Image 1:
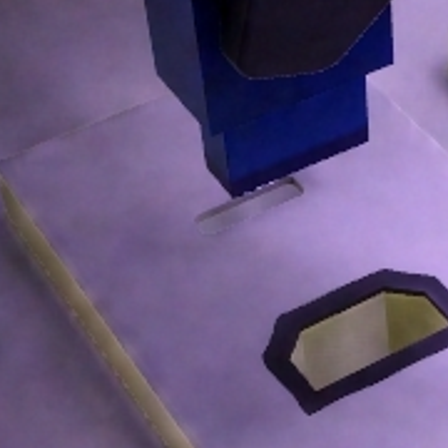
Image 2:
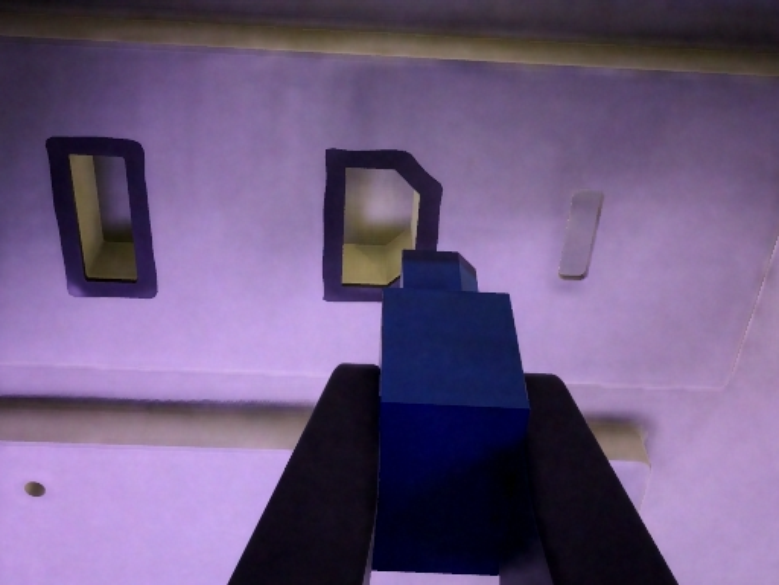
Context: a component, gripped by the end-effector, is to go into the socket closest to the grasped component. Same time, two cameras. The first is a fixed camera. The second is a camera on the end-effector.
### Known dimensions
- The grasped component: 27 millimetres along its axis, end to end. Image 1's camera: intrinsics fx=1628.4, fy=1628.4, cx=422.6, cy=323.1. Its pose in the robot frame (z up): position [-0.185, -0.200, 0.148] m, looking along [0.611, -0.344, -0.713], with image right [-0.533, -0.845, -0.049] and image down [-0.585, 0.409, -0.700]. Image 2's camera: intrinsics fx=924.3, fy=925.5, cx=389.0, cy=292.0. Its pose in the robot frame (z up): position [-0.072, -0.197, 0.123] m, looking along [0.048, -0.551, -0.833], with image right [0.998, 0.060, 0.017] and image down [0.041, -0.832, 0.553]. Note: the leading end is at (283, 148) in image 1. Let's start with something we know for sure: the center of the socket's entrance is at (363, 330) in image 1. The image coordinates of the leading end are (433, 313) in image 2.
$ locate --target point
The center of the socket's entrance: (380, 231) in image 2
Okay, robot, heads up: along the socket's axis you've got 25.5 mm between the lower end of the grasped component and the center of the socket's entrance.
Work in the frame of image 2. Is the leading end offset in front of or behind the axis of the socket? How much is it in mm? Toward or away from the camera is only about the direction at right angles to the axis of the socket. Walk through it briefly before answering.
Image 2: leading end at (433, 313), socket at (380, 231)
Image 1: leading end at (283, 148), socket at (363, 330)
Let g be the gap along the axis, d the offset away from image 2's camera, and s the offset to the right in image 2
s ≈ 5.9 mm
In image 2 it looks 9.2 mm out along the axis: 0.5 g + 0.87 d - 0.04 s = 9.2
In image 1 it looks -6.3 mm across the axis (right is positive): 0.84 d - 0.55 s = -6.3
Solving: g = 25.2 mm, d = -3.6 mm
So: 3.6 mm in front
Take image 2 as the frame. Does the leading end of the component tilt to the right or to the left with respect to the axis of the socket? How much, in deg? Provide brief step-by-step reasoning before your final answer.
Leading end at (433, 313)
20 mm back along its center line: (441, 441)
If it were straight, that would be at (446, 438)
The difference has a component of 5.2 px to the left
At about 10.86 px/mm, that's 5.2 / 10.86 = 0.5 mm
Its back end leans asin(0.5 / 20) = 1° that way, so its leading end points to the right
So: 1° right
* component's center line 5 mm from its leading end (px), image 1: (279, 111)
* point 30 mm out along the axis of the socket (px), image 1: (342, 125)
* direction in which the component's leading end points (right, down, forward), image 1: [0.02, 0.70, 0.72]
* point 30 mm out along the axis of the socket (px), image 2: (383, 369)
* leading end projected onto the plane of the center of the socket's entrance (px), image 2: (422, 204)
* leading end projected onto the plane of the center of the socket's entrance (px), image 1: (307, 319)
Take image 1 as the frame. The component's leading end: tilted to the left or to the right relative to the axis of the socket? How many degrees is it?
2° left
